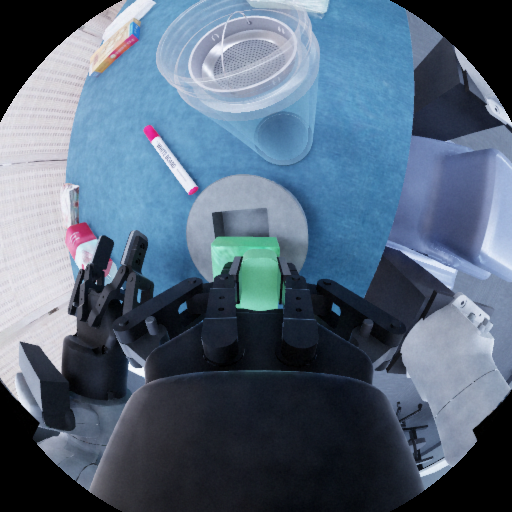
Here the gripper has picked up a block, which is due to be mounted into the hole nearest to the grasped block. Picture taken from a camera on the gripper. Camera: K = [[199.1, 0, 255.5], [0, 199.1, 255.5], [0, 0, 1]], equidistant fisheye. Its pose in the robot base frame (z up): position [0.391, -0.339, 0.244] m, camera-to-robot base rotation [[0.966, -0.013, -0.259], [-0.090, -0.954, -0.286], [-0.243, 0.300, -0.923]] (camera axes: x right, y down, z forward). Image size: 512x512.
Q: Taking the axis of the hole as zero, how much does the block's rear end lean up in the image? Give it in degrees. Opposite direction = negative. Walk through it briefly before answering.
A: Leading end at [246, 266]
50 mm back along its center line: [242, 289]
If it were straight, that would be at [229, 288]
The difference has a component of 0.3 px down in the image
At about 1.09 px/mm, that's 0.3 / 1.09 = 0.3 mm
Its rear end leans asin(0.3 / 50) = 0° that way
Answer: 0

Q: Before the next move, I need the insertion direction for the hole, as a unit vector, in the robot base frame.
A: [0.00, 0.00, -1.00]

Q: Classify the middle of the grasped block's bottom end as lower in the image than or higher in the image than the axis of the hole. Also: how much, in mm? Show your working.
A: Leading end at [246, 266], hole at [241, 240]
Gap along the axis ≈ 12.0 mm
Pushed straight in, it lands at [249, 263]
Its miss has a component of 21.7 px down in the image
Scale that way ≈ 0.89 px/mm
Offset = 21.7 / 0.89 = 24.4 mm
Answer: lower, 24.4 mm

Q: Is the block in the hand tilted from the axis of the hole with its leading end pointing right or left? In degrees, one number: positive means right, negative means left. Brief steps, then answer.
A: Leading end at [246, 266]
50 mm back along its center line: [242, 289]
If it were straight, that would be at [229, 288]
The difference has a component of 13.0 px right
At about 1.17 px/mm, that's 13.0 / 1.17 = 11.1 mm
Its rear end leans asin(11.1 / 50) = 13° that way, so its leading end points left
Answer: -13

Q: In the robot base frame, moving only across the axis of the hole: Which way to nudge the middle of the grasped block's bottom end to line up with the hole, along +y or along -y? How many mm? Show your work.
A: Move right ≈ -9.2 mm, along [1.00, -0.09, 0.00]
Move down in the image ≈ -24.4 mm, along [-0.09, -1.00, 0.00]
y: -9.2 × -0.09 + -24.4 × -1.0 = 25.2 mm
Answer: +y, 25.2 mm

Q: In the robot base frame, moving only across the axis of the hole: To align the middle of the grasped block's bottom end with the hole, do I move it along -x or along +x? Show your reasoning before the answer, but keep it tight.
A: Move right ≈ -9.2 mm, along [1.00, -0.09, 0.00]
Move down in the image ≈ -24.4 mm, along [-0.09, -1.00, 0.00]
x: -9.2 × 1.0 + -24.4 × -0.09 = -7.0 mm
Answer: -x

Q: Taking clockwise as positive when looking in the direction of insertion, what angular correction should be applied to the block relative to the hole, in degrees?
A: -6°

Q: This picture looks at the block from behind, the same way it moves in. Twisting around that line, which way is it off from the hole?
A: Clockwise.
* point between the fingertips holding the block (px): [259, 271]
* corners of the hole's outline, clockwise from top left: [211, 212], [267, 207], [271, 270], [219, 269]
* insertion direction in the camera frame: [0.24, -0.30, 0.92]
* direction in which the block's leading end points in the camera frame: [0.02, -0.31, 0.95]
